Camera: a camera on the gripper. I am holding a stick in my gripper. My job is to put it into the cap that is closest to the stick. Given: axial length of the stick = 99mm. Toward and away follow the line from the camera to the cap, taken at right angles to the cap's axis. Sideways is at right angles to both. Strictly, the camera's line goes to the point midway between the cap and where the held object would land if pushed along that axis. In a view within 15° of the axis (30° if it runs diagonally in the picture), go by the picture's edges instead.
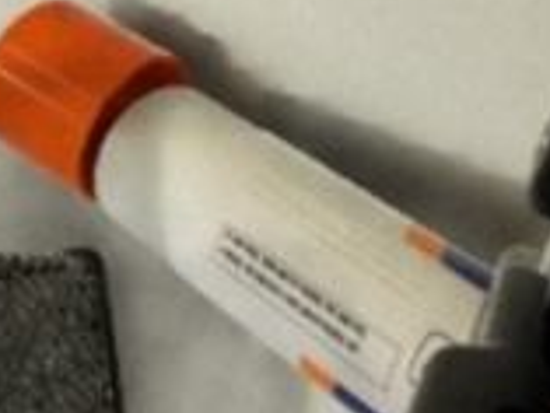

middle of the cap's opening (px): (135, 129)
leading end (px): (158, 155)
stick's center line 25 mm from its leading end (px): (252, 221)
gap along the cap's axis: 5 mm
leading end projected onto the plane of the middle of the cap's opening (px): (135, 141)

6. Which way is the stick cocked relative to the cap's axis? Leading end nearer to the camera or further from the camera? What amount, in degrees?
17° further

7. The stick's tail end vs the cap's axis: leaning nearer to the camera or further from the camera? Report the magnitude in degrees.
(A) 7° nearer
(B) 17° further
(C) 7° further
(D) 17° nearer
D

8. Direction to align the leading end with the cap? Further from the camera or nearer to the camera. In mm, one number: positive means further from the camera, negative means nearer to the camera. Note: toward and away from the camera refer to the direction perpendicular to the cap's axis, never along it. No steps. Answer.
-2
